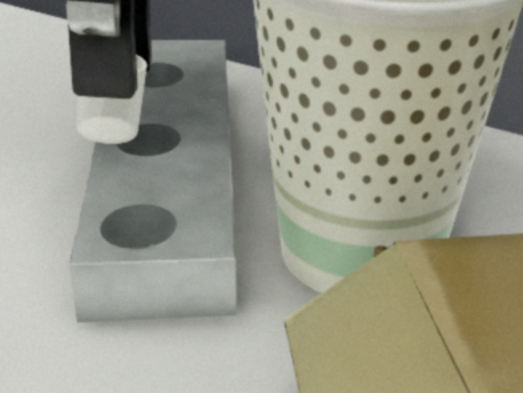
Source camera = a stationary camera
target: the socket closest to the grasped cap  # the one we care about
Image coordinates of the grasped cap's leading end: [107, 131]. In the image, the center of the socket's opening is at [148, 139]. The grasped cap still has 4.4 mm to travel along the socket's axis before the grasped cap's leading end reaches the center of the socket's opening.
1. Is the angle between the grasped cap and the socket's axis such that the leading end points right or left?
Left

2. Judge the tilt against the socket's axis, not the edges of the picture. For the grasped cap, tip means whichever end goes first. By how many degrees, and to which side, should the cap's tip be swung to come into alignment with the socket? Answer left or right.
10 degrees, right

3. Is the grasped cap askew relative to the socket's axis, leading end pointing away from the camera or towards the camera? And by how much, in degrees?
Towards, 4°

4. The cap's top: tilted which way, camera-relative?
Away from the camera.

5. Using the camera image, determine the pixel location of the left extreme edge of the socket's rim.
[115, 141]

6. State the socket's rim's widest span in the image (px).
65 px

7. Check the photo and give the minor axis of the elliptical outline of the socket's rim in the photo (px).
32 px

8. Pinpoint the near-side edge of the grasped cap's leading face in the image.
[107, 144]

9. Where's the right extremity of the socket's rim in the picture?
[180, 136]

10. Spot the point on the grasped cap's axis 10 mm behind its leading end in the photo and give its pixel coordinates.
[109, 107]

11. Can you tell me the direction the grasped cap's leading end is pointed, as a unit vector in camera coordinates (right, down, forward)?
[-0.20, 0.88, 0.44]

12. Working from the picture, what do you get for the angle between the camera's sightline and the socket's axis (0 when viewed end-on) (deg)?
60°

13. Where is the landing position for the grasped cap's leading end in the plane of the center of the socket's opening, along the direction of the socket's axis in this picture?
[108, 141]
